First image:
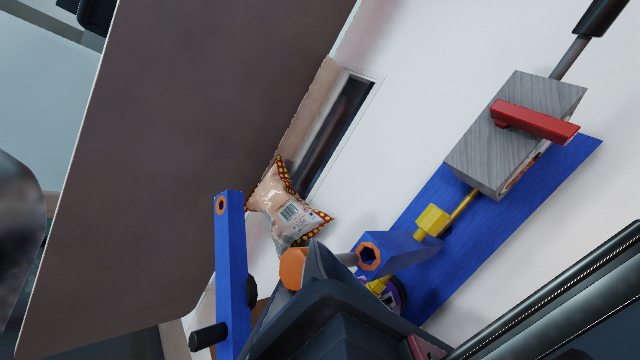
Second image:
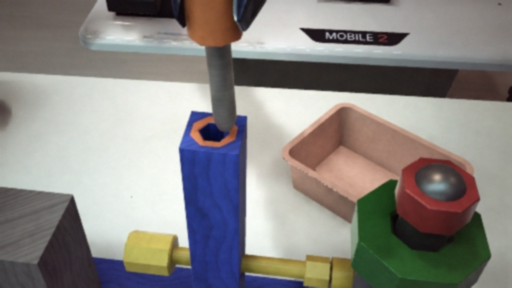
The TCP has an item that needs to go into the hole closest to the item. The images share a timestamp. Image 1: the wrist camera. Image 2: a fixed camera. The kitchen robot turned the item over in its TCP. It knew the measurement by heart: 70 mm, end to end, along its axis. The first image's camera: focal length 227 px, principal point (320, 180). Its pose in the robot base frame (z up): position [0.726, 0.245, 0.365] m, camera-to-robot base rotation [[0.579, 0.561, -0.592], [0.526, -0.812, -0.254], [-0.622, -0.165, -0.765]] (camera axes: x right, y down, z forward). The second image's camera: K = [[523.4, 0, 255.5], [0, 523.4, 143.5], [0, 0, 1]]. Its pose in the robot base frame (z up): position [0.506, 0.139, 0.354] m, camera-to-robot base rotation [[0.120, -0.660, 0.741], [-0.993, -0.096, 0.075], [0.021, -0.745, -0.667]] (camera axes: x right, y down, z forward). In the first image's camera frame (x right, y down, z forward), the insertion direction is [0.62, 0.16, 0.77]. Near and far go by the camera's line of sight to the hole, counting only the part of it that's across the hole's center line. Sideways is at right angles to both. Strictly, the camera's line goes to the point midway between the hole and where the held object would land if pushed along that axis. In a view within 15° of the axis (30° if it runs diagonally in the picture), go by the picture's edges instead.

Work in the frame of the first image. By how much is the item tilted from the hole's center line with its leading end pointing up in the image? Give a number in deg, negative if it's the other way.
-0.9
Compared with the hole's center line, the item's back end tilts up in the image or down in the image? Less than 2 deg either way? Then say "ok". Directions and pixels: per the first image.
ok
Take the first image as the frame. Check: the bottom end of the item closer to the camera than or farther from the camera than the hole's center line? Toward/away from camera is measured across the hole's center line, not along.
farther
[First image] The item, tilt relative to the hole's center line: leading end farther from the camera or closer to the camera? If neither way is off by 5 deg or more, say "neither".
neither
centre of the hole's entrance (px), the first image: (367, 255)
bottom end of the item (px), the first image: (355, 258)
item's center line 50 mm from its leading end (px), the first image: (316, 265)
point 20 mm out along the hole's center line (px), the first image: (353, 258)
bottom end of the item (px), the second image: (225, 127)
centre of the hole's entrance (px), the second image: (214, 131)
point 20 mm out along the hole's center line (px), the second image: (212, 94)
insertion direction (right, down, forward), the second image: [-0.02, 0.74, 0.67]
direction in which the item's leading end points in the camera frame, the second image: [0.04, 0.77, 0.64]
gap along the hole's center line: 6.0 mm
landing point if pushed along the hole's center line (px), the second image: (226, 137)
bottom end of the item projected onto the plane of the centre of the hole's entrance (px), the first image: (359, 258)
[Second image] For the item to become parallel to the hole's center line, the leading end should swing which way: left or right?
left
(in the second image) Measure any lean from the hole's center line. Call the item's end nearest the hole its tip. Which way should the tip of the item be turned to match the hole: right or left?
Left
